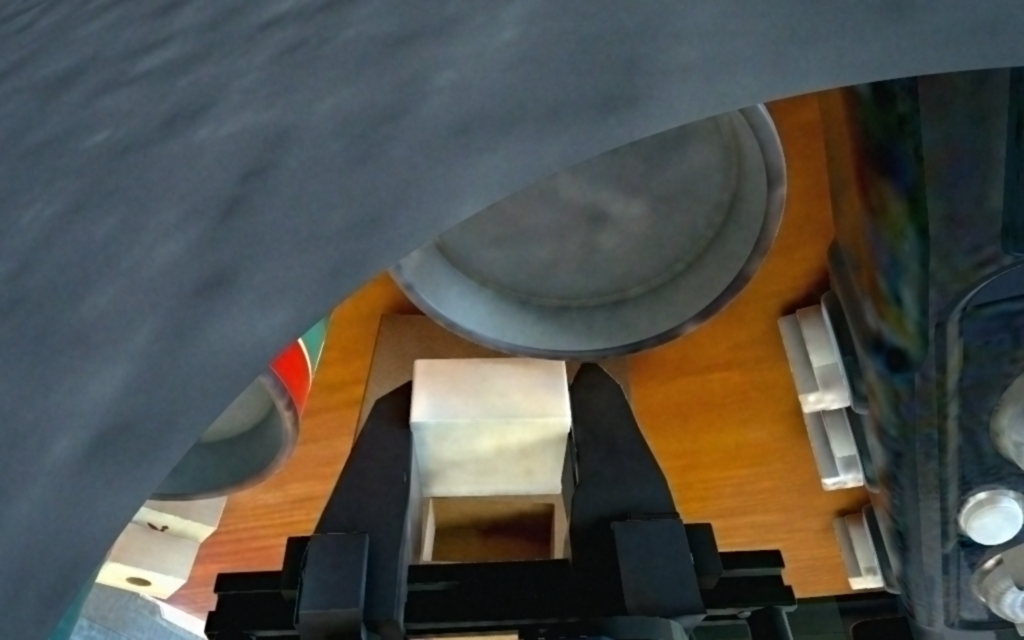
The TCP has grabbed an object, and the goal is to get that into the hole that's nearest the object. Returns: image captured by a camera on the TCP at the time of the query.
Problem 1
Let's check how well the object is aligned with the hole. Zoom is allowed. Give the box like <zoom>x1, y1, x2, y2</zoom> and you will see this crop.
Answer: <zoom>360, 370, 630, 640</zoom>
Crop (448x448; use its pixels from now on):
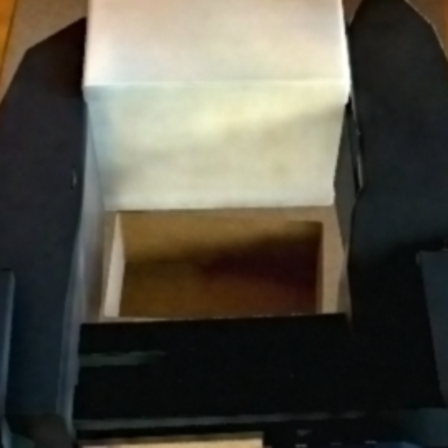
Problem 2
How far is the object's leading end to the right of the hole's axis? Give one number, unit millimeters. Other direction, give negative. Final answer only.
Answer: 0.3
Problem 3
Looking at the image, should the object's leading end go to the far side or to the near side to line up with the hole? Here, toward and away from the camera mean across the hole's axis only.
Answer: Near side
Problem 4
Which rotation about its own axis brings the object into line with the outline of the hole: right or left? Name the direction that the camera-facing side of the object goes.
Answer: Left
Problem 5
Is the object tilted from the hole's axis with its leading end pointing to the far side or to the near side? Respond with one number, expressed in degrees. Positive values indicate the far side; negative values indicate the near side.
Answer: -1
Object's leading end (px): (217, 158)
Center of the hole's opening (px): (216, 267)
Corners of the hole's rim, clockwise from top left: (117, 211), (323, 221), (322, 327), (103, 316)
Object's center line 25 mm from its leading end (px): (216, 51)
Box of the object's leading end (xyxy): [101, 107, 333, 212]
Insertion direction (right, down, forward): [-0.02, 0.66, 0.75]
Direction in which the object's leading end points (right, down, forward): [-0.02, 0.67, 0.74]
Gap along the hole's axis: 22.5 mm
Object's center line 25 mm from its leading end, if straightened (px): (216, 54)
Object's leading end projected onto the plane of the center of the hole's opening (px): (218, 232)
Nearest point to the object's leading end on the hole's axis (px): (215, 195)
